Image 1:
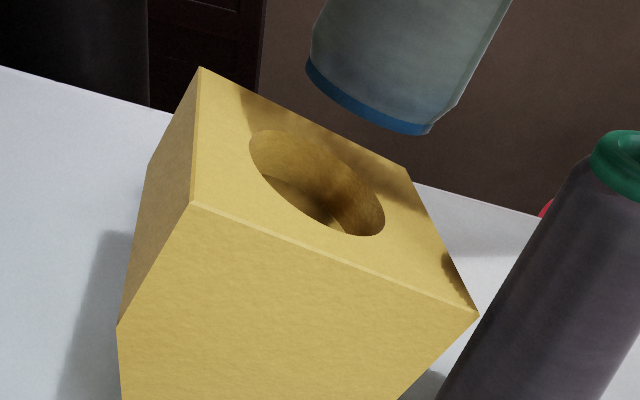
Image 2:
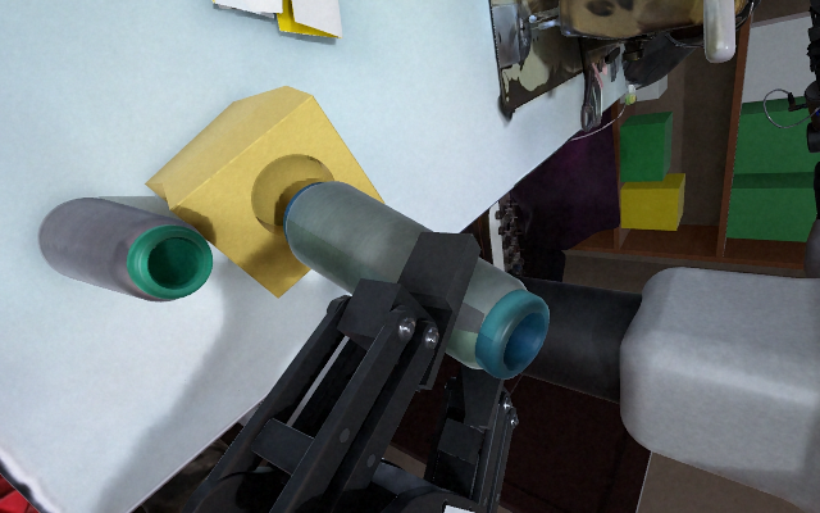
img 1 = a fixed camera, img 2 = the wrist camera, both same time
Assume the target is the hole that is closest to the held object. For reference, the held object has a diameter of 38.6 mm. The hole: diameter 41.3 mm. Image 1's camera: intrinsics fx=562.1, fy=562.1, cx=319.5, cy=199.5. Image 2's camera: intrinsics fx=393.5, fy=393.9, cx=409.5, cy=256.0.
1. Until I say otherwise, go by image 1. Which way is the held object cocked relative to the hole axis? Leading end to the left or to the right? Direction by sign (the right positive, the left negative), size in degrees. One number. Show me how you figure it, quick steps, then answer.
Leading end at (368, 95)
20 mm back along its center line: (409, 20)
If it were straight, that would be at (417, 24)
The difference has a component of 9.8 px to the left
At about 4.36 px/mm, that's 9.8 / 4.36 = 2.2 mm
Its tail end leans asin(2.2 / 20) = 6° that way, so its leading end points to the right
Final answer: +6

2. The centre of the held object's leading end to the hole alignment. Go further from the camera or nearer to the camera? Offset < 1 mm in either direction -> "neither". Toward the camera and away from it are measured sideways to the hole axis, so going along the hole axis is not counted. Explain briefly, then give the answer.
Image 1: leading end at (368, 95), hole at (319, 180)
Image 2: leading end at (321, 220), hole at (296, 197)
Let g be the gap along the axis, d the offset away from image 1's camera, and s the offset to the right in image 1
s ≈ -2.0 mm
In image 1 it looks 23.9 mm out along the axis: 0.92 g + 0.4 d = 23.9
In image 2 it looks 14.2 mm out along the axis: 0.44 g + 0.78 d - 0.44 s = 14.2
Solving: g = 24.6 mm, d = 3.2 mm
Final answer: nearer

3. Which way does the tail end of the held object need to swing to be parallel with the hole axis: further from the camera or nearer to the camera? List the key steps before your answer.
If it were straight, the held object would be seen about 76° from end-on
It's seen about 73° from end-on
Its tail end leans 76 - 73 = 3° nearer to the camera, so its leading end points further from the camera
Final answer: further

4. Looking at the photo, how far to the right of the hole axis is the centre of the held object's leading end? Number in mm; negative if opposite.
-2.0
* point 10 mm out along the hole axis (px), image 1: (340, 150)
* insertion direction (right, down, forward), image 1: [-0.53, 0.74, 0.42]
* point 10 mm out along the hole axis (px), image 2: (303, 204)
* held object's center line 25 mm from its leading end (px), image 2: (350, 238)
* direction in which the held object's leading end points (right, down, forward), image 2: [-0.62, -0.34, 0.70]
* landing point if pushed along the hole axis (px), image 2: (302, 202)
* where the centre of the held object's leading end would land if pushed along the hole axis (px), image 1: (316, 171)

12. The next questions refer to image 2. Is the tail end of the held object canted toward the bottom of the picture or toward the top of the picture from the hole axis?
up

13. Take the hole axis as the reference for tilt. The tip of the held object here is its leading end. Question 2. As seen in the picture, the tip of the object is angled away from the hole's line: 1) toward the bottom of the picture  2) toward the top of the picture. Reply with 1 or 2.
1
